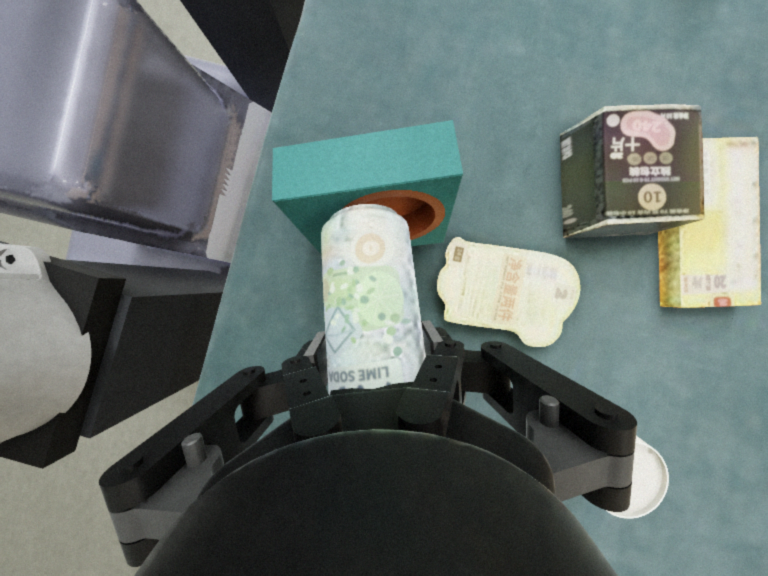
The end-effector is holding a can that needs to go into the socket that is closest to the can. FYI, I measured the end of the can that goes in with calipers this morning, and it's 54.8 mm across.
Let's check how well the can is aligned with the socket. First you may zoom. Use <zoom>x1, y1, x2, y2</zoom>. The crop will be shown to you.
<zoom>220, 120, 530, 430</zoom>
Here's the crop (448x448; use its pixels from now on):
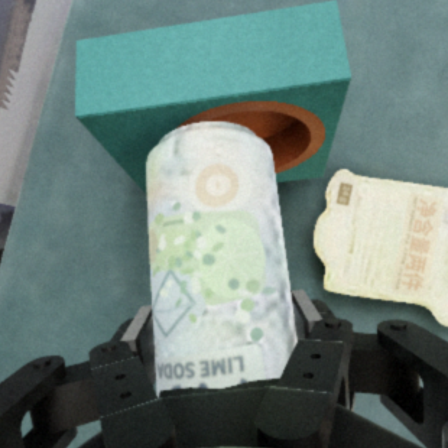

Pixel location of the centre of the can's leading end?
(208, 147)

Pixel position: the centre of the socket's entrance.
(246, 147)

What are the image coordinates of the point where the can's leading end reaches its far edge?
(212, 168)

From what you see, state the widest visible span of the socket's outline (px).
130

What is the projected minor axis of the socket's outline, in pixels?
63

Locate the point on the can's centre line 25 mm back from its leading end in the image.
(213, 200)

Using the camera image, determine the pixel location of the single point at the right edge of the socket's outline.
(310, 141)

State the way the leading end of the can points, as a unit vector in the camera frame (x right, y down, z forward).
[-0.10, -0.97, 0.24]

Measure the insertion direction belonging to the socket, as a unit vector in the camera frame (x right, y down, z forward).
[-0.09, -0.96, 0.25]

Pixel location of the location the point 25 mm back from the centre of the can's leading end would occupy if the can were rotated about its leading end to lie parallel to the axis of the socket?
(212, 200)

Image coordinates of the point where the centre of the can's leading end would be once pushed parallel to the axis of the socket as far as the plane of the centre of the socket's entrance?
(208, 139)

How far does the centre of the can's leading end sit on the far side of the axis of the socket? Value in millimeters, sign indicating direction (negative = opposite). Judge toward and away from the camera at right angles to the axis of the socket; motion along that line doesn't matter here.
-11

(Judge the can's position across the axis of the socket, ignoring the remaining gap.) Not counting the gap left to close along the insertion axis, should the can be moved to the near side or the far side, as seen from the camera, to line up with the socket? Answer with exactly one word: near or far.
far

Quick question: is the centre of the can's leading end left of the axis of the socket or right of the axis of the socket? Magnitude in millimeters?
17 mm left

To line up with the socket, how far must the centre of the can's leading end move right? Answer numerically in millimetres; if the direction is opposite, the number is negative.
17

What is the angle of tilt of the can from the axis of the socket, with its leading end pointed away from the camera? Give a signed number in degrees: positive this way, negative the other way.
-1

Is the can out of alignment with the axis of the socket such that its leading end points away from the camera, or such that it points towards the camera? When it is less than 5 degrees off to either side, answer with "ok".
ok
